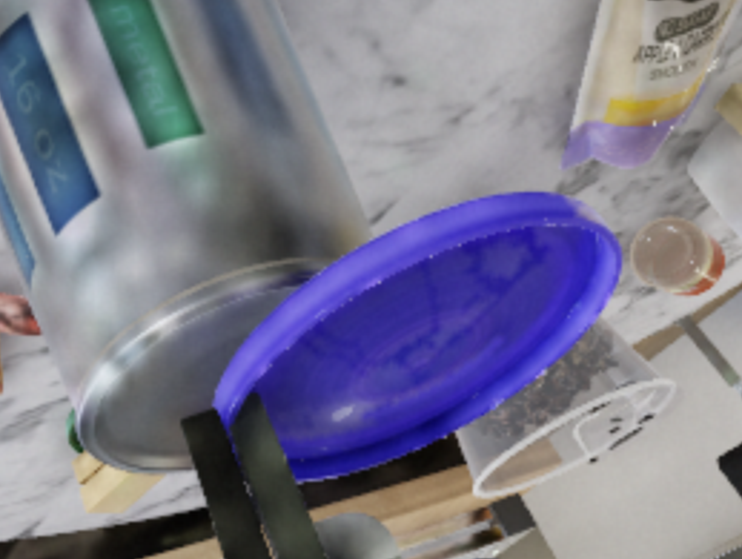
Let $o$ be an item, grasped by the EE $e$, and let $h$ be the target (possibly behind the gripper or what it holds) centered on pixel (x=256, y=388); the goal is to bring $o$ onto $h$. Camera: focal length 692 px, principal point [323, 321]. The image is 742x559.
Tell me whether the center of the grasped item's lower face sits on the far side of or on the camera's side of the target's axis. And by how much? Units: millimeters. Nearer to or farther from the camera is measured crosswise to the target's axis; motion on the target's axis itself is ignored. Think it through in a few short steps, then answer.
Leading end at [412, 347], target at [256, 388]
Gap along the axis ≈ 0.8 mm
Pushed straight on, it lands at [411, 344]
Its miss has a component of 28.8 px away from the camera
Scale that way ≈ 2.16 px/mm
Offset = 28.8 / 2.16 = 13.3 mm
Answer: 13.3 mm to the far side
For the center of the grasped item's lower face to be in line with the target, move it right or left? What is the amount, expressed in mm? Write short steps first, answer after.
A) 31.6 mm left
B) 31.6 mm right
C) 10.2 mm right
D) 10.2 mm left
Leading end at [412, 347], target at [256, 388]
Gap along the axis ≈ 0.8 mm
Pushed straight on, it lands at [411, 344]
Its miss has a component of 158.1 px right
Scale that way ≈ 5.0 px/mm
Offset = 158.1 / 5.0 = 31.6 mm
Answer: A
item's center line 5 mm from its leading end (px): [424, 367]
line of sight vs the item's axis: 66°
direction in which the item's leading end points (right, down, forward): [-0.39, -0.78, 0.49]
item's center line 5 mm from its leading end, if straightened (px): [424, 367]
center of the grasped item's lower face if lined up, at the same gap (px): [257, 392]
